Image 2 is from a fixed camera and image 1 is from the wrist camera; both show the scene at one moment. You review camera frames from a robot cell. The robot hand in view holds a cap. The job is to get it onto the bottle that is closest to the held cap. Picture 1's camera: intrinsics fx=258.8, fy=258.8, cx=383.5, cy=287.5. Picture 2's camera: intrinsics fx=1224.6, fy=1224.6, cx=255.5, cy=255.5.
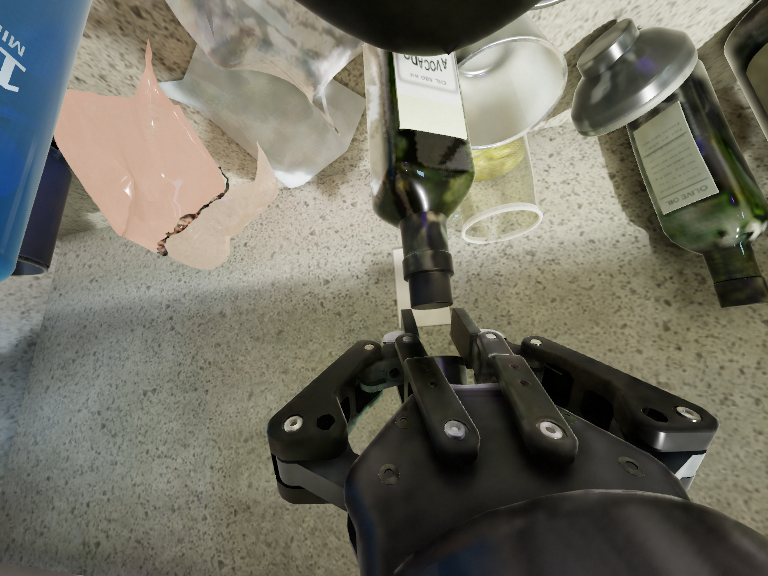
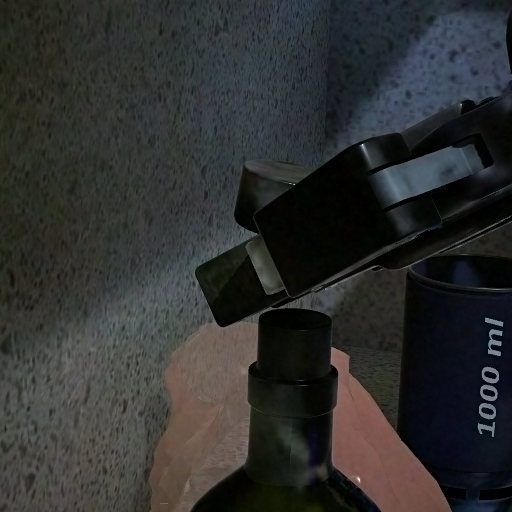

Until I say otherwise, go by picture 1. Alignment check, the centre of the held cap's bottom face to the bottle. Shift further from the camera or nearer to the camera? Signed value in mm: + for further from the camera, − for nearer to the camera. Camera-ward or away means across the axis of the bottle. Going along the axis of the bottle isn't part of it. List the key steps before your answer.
Picture 1: leading end at (437, 359), bottle at (431, 306)
Picture 2: leading end at (277, 227), bottle at (295, 318)
Let g be the gap along the axis, d the offset away from picture 1's camera, and s the offset to the right in picture 1
s ≈ 0.1 mm
In picture 1 it looks 30.7 mm out along the axis: 0.99 g + 0.15 d = 30.7
In picture 2 it looks -7.1 mm across the axis (right is positive): -0.95 d - 0.31 s = -7.1
Solving: g = 29.9 mm, d = 7.4 mm
Answer: -7.4
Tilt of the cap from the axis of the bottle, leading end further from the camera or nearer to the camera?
further
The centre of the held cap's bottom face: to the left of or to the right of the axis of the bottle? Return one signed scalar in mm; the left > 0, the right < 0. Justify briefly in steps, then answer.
Leading end at (437, 359), bottle at (431, 306)
Gap along the axis ≈ 30.0 mm
Pushed straight on, it lands at (432, 308)
Its miss has a component of 0.2 px to the right
Scale that way ≈ 1.7 px/mm
Offset = 0.2 / 1.7 = 0.1 mm
Answer: -0.1
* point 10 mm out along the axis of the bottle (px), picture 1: (433, 323)
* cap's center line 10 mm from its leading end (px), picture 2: (284, 198)
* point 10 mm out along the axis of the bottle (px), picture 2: (296, 289)
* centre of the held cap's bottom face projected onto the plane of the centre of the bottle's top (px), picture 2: (274, 315)
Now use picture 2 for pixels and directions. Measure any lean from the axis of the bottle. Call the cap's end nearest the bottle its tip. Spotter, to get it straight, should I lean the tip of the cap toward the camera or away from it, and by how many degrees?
Toward the camera, 2°
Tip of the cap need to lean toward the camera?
Yes
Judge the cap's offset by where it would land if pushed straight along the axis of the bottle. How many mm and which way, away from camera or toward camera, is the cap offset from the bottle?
2.3 mm away from the camera.
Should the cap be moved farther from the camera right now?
No
